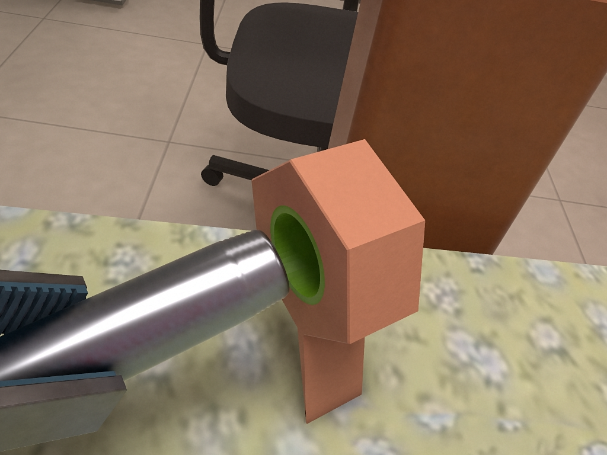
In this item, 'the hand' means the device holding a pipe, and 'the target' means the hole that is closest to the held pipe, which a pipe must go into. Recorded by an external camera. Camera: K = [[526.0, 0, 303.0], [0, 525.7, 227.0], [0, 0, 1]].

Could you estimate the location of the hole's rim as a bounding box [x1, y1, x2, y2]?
[273, 213, 319, 297]
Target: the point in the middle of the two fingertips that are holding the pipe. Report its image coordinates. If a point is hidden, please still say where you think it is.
(86, 350)
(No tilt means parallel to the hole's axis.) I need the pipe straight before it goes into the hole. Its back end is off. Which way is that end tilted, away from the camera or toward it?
Away from the camera.
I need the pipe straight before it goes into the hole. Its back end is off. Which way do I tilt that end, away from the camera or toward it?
Toward the camera.
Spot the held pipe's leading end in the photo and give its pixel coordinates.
(272, 262)
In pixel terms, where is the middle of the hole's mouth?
(295, 255)
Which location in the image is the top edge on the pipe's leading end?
(257, 228)
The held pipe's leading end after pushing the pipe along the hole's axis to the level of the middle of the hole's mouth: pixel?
(296, 253)
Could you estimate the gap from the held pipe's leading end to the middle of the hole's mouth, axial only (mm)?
11.3
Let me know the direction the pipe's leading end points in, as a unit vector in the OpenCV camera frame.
[0.86, -0.39, 0.32]
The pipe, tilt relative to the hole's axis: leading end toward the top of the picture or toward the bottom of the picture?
up
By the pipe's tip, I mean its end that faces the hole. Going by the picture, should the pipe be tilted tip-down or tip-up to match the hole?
tip-down
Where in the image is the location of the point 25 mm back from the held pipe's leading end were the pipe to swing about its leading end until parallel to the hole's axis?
(214, 283)
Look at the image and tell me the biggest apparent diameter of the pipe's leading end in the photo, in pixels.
74
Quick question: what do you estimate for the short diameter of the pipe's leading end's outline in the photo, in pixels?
18
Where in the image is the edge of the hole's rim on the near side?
(314, 248)
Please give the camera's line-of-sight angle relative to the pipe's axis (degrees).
76
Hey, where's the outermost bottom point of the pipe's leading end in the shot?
(287, 295)
